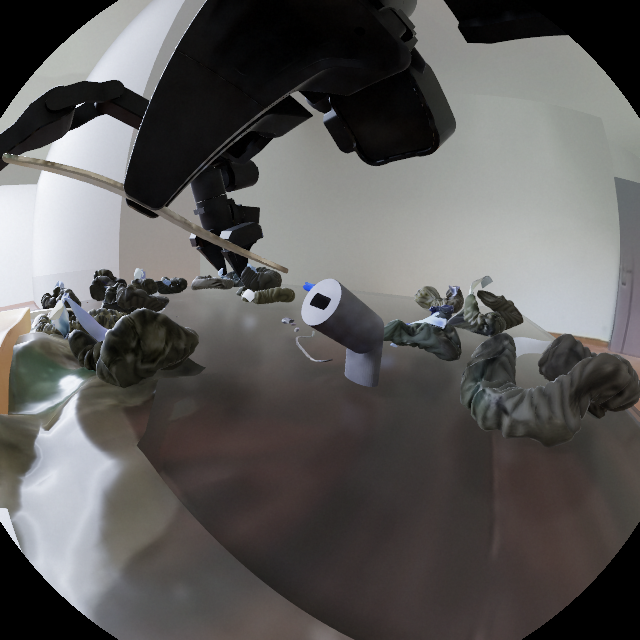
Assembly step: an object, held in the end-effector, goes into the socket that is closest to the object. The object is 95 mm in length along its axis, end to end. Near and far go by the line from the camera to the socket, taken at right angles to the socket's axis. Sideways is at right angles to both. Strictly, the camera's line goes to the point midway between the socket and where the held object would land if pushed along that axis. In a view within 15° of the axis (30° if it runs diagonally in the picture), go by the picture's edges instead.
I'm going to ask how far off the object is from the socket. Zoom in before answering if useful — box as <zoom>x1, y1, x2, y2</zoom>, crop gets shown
<zoom>210, 150, 410, 350</zoom>
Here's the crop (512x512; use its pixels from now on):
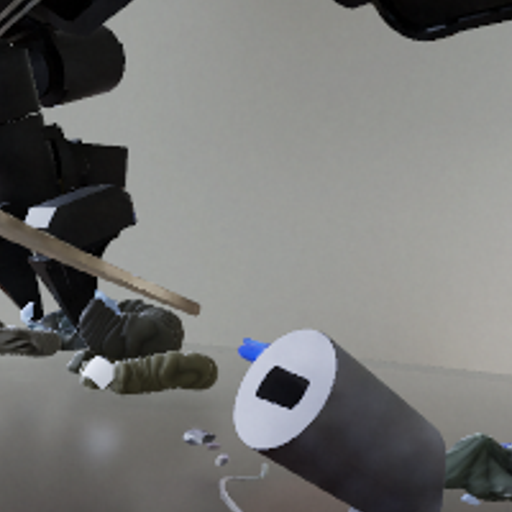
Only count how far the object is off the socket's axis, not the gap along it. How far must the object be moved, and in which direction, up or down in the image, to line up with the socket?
1.7 mm down
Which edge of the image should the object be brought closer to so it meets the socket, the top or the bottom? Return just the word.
bottom
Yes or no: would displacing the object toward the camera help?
Yes
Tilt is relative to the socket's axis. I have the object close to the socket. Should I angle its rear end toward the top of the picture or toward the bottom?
Top
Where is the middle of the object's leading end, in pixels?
[200, 312]
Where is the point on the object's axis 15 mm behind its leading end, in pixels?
[93, 261]
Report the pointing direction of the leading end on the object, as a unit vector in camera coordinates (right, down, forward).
[0.72, 0.28, 0.64]
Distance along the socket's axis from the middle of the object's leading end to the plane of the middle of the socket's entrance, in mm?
12.5 mm
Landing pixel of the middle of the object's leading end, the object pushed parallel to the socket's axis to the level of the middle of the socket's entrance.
[268, 361]
